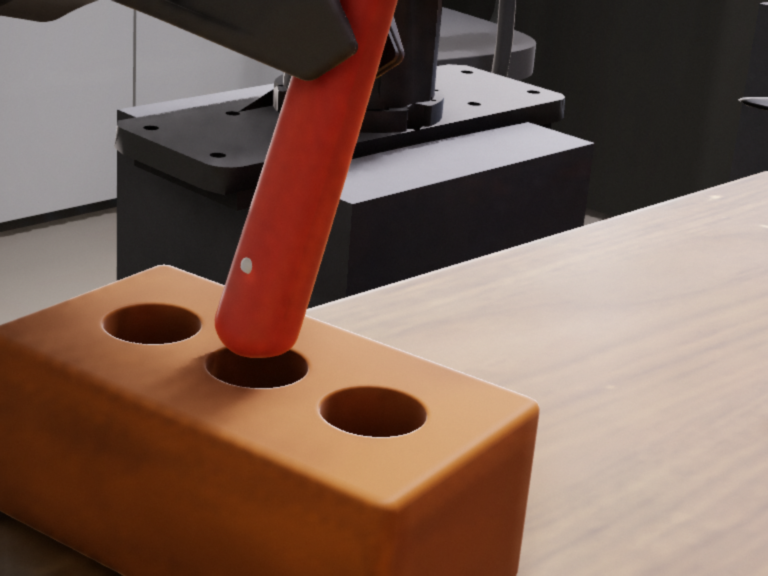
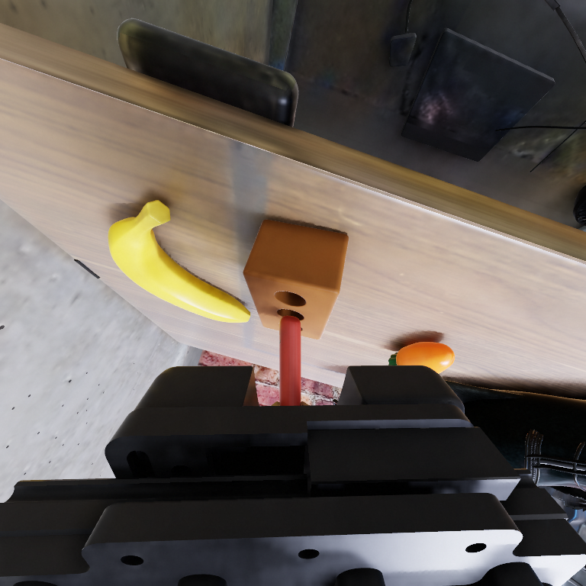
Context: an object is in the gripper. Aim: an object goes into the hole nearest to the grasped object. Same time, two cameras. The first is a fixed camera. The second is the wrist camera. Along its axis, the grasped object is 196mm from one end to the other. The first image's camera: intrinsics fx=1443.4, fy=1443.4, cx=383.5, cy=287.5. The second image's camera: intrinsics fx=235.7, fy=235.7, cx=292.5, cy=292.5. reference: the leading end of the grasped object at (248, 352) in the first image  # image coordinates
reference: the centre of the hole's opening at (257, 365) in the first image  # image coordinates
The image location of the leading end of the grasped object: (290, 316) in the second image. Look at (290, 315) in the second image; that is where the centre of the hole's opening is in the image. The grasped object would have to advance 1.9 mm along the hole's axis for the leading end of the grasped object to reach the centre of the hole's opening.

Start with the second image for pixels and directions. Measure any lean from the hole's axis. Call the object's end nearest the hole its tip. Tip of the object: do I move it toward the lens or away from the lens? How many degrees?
Away from the lens, 5°
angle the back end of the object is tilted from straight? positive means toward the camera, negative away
-5°
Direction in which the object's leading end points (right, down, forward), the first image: [-0.25, 0.92, 0.29]
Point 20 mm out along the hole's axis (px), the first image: (261, 270)
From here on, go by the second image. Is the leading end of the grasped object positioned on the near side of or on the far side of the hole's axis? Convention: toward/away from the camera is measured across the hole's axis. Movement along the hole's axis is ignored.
Near side
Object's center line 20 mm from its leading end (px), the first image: (271, 257)
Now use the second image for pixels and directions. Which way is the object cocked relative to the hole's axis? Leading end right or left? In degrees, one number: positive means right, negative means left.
-10
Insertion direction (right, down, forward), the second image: [0.23, -0.87, 0.43]
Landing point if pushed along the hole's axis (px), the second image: (290, 313)
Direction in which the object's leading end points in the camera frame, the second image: [0.07, -0.94, 0.35]
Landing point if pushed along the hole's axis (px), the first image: (248, 361)
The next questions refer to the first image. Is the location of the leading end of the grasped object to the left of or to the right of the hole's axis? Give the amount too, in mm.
1.7 mm left
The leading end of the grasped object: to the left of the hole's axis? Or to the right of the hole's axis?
Left
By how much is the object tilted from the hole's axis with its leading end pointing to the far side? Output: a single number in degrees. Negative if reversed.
-4
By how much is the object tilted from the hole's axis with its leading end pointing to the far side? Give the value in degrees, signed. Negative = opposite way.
-4
